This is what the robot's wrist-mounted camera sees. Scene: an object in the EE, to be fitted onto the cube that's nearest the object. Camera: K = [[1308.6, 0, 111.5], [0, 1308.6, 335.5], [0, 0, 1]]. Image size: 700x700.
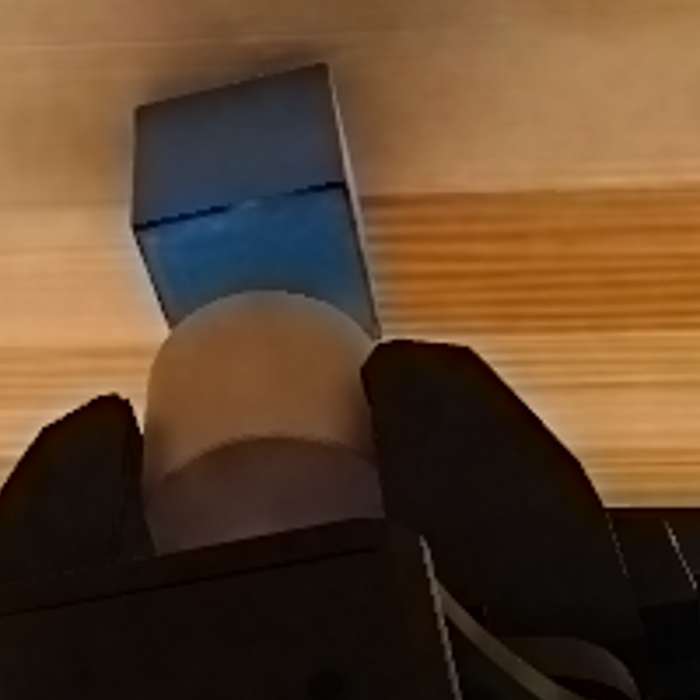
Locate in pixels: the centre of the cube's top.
[260, 287]

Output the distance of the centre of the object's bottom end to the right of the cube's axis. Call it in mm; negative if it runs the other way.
-0.2

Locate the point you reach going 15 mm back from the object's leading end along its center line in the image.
[270, 464]

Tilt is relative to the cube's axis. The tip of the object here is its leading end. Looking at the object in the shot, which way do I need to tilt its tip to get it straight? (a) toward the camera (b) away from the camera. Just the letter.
a

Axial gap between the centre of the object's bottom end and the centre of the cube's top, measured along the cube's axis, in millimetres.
23.4 mm

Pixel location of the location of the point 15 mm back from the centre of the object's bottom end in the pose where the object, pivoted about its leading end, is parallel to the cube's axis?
[271, 489]

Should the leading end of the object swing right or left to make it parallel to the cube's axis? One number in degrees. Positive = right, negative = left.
0

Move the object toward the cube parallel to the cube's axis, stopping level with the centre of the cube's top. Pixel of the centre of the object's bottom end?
[258, 267]

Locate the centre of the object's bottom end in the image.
[265, 393]

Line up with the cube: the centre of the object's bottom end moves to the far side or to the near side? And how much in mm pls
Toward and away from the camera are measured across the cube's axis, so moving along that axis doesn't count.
3.6 mm to the far side

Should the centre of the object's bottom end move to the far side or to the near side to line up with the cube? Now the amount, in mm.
3.6 mm to the far side

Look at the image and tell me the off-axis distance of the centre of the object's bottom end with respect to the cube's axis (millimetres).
3.6
